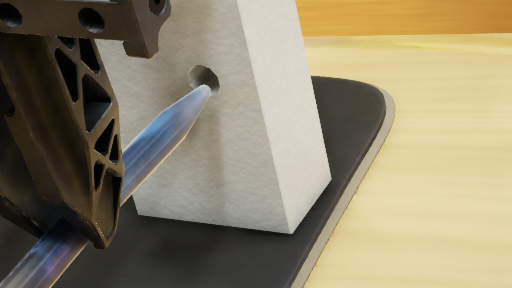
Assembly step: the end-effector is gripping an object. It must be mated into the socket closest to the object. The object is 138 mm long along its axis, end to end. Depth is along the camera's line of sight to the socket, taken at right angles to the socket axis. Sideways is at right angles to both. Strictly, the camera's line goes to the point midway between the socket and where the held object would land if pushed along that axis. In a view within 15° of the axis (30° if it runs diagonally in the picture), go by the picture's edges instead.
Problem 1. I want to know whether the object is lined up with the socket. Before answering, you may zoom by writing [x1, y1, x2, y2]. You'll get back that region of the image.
[160, 60, 280, 180]
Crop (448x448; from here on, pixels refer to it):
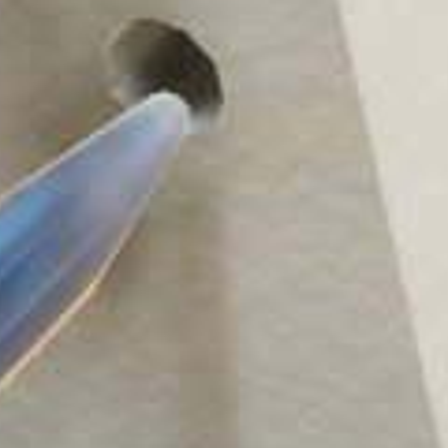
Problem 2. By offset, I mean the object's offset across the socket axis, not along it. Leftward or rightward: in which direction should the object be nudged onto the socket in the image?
Leftward
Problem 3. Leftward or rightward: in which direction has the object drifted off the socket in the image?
Rightward
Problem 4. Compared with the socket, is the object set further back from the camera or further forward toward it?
Further forward
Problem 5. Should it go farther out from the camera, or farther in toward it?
Farther out from the camera, 2 mm.
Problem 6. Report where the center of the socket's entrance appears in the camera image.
(162, 77)
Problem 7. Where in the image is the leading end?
(169, 113)
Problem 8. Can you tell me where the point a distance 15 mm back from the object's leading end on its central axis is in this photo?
(78, 213)
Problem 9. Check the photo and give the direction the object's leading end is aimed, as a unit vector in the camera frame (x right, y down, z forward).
[0.43, -0.54, 0.72]
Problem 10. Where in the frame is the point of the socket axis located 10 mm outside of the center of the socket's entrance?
(101, 141)
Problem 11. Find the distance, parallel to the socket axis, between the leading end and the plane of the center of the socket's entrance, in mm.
4 mm
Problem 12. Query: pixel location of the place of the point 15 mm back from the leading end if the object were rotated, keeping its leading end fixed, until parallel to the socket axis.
(77, 212)
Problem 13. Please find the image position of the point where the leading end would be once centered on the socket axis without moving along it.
(136, 105)
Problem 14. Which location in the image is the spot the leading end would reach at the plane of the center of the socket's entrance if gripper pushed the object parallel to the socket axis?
(195, 85)
